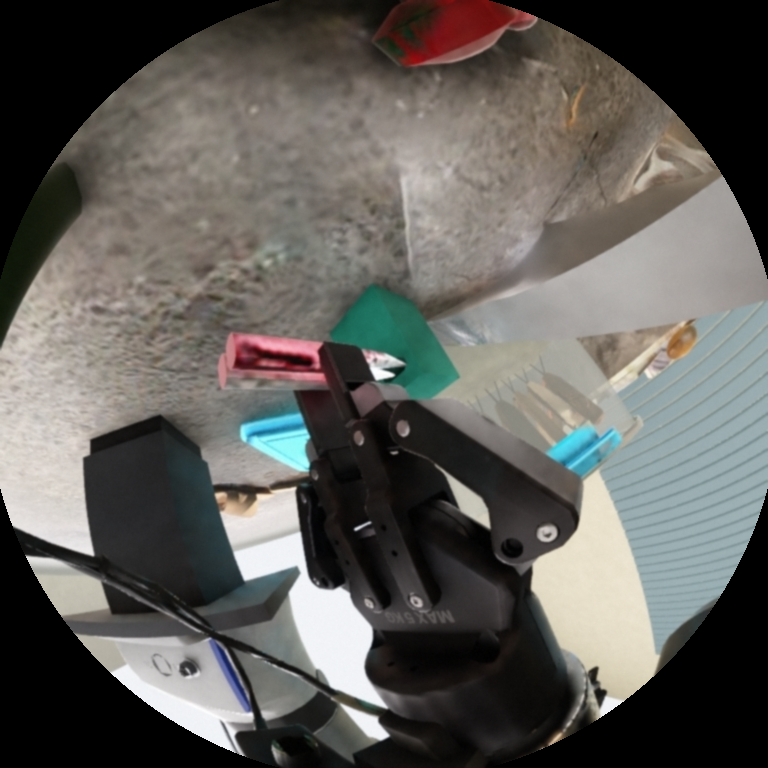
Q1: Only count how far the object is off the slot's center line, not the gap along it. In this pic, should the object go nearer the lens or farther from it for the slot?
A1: Farther

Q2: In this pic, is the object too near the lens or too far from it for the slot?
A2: Too near

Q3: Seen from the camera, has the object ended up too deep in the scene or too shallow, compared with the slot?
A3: Too shallow
